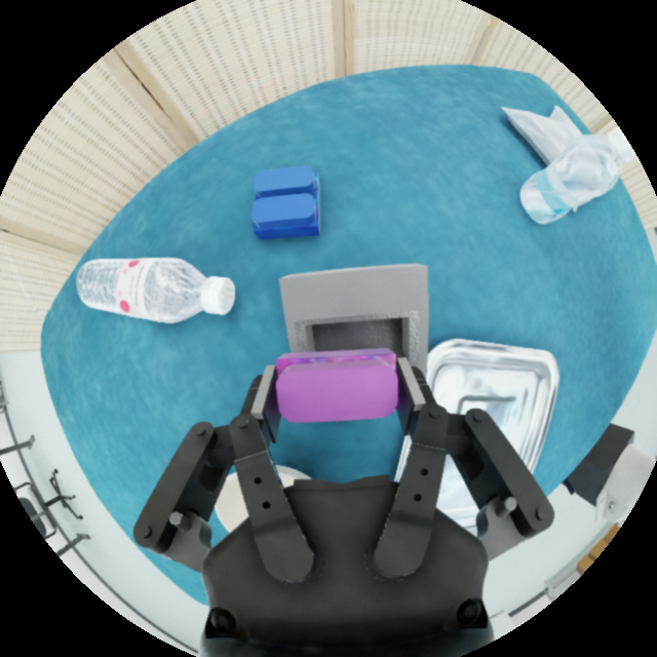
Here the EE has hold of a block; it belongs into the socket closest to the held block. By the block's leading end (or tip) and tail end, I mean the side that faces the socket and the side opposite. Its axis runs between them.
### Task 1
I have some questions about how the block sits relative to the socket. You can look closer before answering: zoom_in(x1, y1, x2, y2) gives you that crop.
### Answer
zoom_in(220, 250, 470, 500)
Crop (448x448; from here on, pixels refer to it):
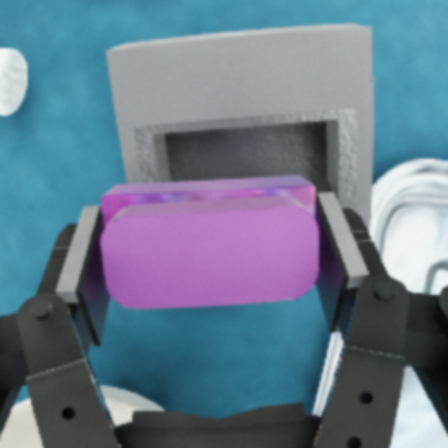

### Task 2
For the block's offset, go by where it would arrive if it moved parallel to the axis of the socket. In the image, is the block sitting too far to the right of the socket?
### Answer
No

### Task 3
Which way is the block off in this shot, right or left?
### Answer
It's off to the left.

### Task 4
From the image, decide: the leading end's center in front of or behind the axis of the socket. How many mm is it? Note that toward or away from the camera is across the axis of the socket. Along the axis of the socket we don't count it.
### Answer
Behind, 14.0 mm

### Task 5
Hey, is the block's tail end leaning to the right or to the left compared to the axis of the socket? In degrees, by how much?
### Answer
Right, 4°

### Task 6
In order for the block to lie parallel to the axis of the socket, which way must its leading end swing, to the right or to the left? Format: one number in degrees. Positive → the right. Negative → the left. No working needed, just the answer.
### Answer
4

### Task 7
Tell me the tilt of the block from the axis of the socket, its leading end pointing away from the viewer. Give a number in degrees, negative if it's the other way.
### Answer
14

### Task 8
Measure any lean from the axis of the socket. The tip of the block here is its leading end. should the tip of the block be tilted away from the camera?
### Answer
no

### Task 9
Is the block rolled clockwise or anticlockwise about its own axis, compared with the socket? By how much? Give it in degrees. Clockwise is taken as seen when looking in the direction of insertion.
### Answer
Clockwise, 3°

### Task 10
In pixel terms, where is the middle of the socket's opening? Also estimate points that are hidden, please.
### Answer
(249, 172)

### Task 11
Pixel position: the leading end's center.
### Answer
(210, 225)

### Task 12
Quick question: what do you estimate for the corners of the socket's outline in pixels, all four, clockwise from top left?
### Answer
(152, 134), (338, 119), (338, 206), (165, 219)

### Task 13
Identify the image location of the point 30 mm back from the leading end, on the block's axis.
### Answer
(213, 253)

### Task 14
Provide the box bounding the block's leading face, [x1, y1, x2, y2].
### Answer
[115, 174, 301, 271]

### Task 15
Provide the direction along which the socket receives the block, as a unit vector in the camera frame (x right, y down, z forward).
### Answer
[0.08, -0.30, 0.95]

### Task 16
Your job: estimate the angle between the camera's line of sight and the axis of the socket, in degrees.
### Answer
22°

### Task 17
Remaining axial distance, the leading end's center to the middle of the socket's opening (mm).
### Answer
13.4 mm

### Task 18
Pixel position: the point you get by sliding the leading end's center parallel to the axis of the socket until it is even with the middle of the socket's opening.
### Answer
(212, 207)
